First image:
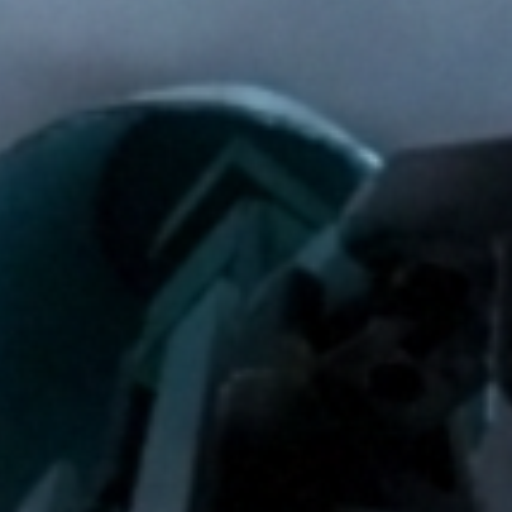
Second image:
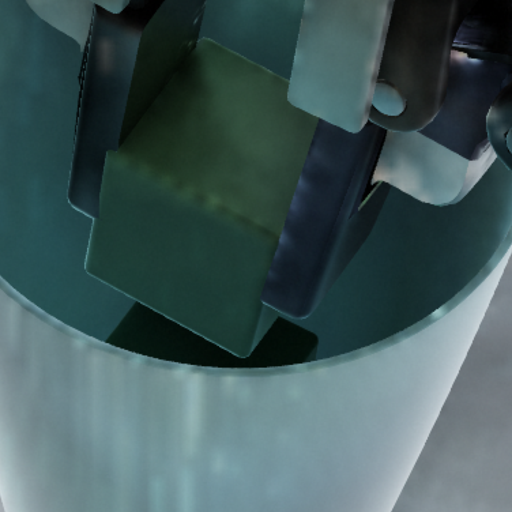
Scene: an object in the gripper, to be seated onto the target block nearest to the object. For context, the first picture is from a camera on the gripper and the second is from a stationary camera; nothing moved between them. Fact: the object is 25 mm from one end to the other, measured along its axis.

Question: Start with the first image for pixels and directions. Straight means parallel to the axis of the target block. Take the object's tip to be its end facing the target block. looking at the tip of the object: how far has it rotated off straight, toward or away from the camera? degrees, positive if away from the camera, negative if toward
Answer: -5.3°

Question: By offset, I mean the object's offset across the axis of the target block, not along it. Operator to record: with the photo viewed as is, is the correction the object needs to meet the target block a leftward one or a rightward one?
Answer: Leftward
